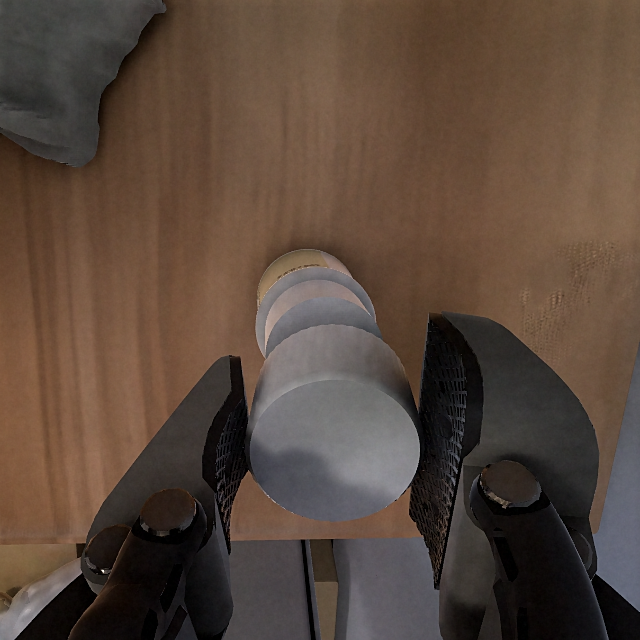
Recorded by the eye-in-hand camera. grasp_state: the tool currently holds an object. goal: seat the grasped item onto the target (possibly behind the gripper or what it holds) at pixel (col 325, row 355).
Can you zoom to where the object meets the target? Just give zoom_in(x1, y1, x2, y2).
zoom_in(160, 270, 460, 570)
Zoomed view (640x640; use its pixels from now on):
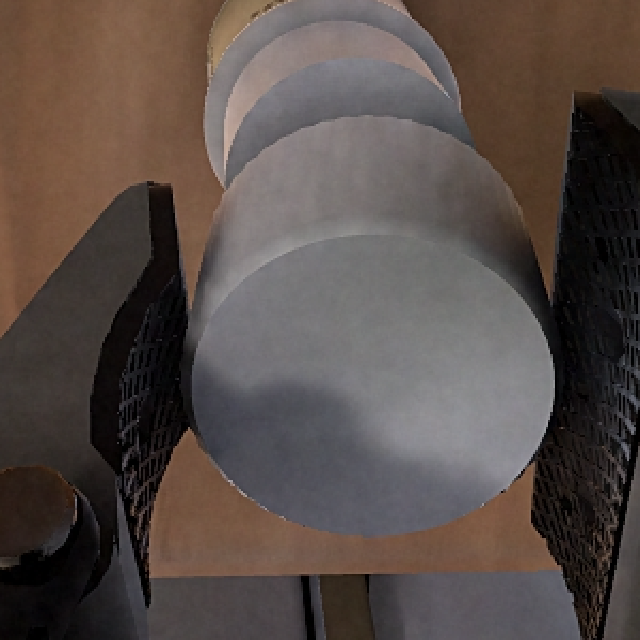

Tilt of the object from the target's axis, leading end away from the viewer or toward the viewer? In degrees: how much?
5 deg toward

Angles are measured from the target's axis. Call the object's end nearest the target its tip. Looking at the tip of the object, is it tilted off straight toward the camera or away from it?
Toward

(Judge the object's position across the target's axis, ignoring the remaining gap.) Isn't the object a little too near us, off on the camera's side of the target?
No

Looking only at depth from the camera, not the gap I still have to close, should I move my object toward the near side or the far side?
Toward the near side.

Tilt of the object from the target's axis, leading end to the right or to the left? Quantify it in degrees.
7 deg right

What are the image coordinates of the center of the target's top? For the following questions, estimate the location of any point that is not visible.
(352, 181)

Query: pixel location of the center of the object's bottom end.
(368, 264)

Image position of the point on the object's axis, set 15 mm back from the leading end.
(370, 340)

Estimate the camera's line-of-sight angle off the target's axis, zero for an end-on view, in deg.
20

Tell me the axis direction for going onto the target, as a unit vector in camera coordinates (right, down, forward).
[-0.10, -0.27, 0.96]

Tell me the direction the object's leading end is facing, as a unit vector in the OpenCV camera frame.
[0.00, -0.38, 0.92]

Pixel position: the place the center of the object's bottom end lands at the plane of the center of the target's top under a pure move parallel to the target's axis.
(351, 211)

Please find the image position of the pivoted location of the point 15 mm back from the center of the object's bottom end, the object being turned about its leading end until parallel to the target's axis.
(386, 324)

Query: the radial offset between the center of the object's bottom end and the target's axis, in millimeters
4
